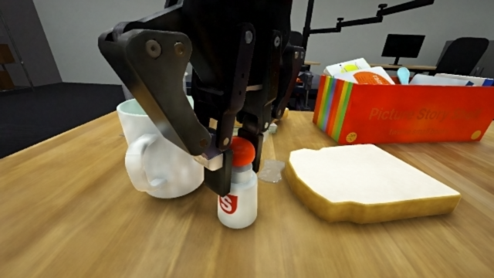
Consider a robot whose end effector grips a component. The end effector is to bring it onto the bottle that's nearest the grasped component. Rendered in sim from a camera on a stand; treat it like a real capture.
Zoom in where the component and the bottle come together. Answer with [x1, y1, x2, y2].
[200, 110, 300, 210]
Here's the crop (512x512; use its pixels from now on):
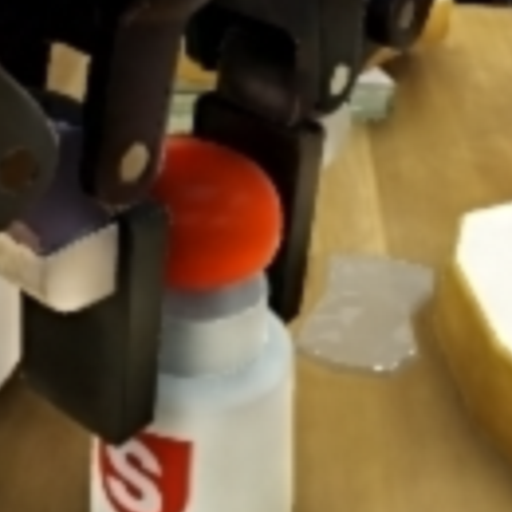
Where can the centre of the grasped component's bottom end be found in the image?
x=180, y=232
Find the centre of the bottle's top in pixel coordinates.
x=196, y=278
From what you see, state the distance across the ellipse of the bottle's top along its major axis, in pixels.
147 px
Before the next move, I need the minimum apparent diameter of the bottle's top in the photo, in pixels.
80 px
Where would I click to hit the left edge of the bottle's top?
x=122, y=278
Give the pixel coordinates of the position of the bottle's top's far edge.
x=196, y=241
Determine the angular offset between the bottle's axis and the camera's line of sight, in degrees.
57 deg
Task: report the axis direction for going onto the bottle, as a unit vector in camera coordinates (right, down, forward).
[-0.04, 0.90, 0.42]
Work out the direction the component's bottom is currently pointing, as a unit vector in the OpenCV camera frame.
[-0.10, 0.88, 0.46]
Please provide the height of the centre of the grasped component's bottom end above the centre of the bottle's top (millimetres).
7 mm
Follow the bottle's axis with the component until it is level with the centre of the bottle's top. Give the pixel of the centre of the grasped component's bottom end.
x=180, y=270
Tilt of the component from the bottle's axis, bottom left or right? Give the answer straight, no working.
Left
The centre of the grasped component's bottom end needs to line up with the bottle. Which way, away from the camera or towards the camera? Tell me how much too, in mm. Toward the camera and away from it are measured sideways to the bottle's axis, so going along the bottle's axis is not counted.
Towards, 2 mm
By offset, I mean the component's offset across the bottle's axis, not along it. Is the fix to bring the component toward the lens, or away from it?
Toward the lens, 2 mm.
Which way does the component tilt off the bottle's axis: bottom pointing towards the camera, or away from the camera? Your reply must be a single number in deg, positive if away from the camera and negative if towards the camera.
3
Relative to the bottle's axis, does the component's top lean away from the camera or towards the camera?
Towards
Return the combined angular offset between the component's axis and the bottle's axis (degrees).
5 deg
